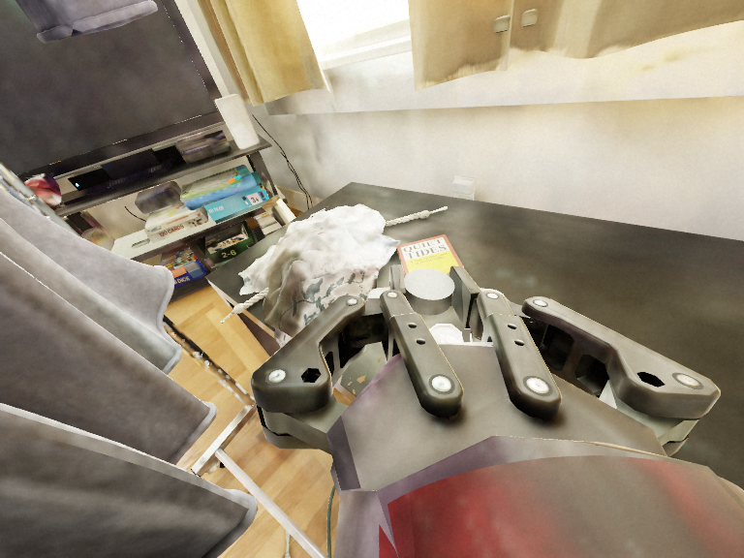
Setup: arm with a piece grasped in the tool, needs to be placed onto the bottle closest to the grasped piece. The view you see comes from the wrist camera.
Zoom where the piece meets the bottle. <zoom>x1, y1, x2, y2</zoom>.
<zoom>370, 250, 500, 380</zoom>
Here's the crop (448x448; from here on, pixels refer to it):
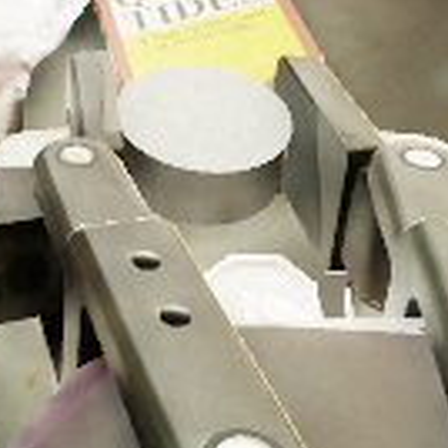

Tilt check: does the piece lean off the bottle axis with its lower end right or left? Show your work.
Lower end at (194, 166)
10 mm back along its center line: (201, 123)
If it were straight, that would be at (190, 127)
The difference has a component of 10.4 px right
At about 5.96 px/mm, that's 10.4 / 5.96 = 1.7 mm
Its upper end leans asin(1.7 / 10) = 10° that way, so its lower end points left
Answer: Left

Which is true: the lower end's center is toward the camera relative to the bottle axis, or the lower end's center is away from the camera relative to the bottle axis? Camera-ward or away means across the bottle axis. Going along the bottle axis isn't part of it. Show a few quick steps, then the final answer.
Lower end at (194, 166), bottle at (256, 301)
Gap along the axis ≈ 32.6 mm
Pushed straight on, it lands at (203, 277)
Its miss has a component of 25.3 px away from the camera
Scale that way ≈ 4.2 px/mm
Offset = 25.3 / 4.2 = 6.0 mm
Answer: Away

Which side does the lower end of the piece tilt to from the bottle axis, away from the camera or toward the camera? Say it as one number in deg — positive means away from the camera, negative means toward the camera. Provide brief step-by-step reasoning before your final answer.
If it were straight, the piece would be seen about 43° from end-on
It's seen about 49° from end-on
Its upper end leans 49 - 43 = 6° away from the camera, so its lower end points toward the camera
Answer: -6

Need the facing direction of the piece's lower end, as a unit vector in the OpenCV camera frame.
[0.01, 0.79, 0.61]

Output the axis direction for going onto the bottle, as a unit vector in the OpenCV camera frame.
[0.19, 0.73, 0.66]
